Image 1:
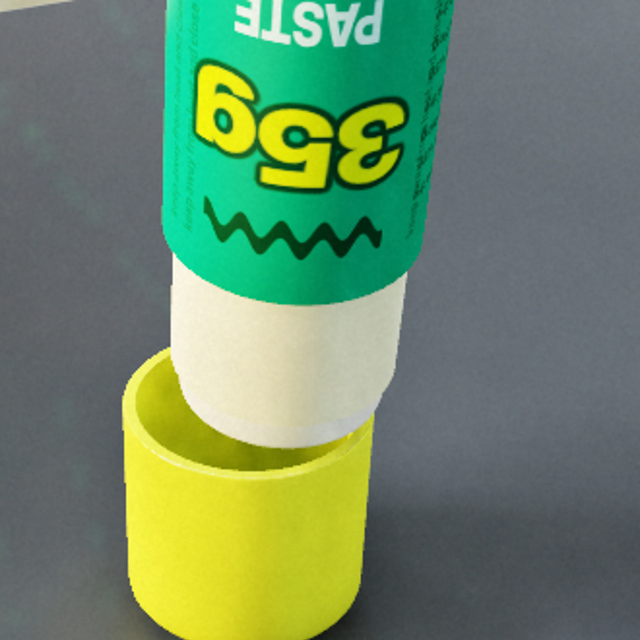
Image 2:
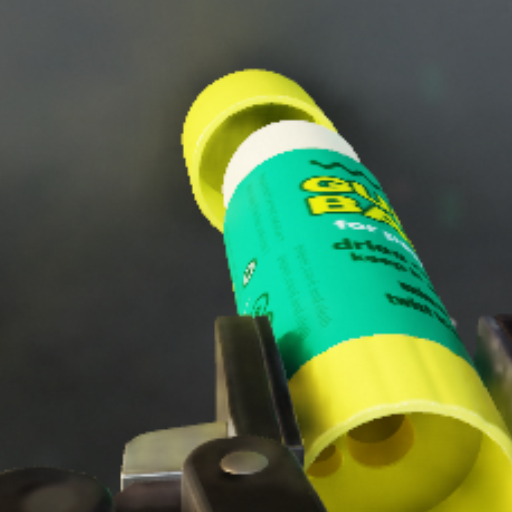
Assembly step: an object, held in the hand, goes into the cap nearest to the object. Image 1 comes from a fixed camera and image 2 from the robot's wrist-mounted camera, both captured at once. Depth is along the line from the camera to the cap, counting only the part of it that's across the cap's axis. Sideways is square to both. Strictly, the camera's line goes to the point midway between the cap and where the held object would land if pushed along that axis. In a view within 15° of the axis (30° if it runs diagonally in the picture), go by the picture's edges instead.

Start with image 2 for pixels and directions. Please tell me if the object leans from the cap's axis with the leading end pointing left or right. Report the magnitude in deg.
right, 3.4°
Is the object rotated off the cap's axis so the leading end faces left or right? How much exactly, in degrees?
right, 3.4°
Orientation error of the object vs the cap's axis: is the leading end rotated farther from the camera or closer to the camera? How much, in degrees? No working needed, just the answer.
closer, 3.9°
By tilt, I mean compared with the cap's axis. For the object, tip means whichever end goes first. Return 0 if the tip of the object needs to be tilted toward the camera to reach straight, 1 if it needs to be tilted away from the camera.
1
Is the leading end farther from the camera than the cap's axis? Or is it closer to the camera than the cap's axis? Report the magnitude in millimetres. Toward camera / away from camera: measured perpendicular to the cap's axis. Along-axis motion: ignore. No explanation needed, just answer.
farther, 2.8 mm
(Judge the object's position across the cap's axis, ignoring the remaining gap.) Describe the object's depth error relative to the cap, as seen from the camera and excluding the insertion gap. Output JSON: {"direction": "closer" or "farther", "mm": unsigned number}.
{"direction": "farther", "mm": 2.8}
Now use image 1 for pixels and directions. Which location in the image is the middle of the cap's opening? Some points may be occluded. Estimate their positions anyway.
[248, 402]
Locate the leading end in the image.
[280, 383]
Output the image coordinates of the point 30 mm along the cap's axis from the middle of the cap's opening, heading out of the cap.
[253, 185]
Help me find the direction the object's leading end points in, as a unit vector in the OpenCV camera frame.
[-0.06, 0.70, 0.71]
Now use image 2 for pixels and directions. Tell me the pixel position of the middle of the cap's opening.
[269, 171]
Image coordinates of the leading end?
[290, 179]
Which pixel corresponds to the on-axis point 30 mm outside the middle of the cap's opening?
[291, 216]
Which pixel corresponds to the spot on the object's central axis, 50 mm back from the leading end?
[328, 289]
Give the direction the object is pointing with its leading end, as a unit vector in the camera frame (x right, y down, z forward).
[-0.07, -0.38, 0.92]
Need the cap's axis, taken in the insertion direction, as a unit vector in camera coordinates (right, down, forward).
[-0.09, -0.29, 0.95]
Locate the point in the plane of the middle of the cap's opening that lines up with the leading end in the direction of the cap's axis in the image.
[288, 176]
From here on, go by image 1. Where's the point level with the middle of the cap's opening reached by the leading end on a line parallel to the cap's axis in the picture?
[280, 396]
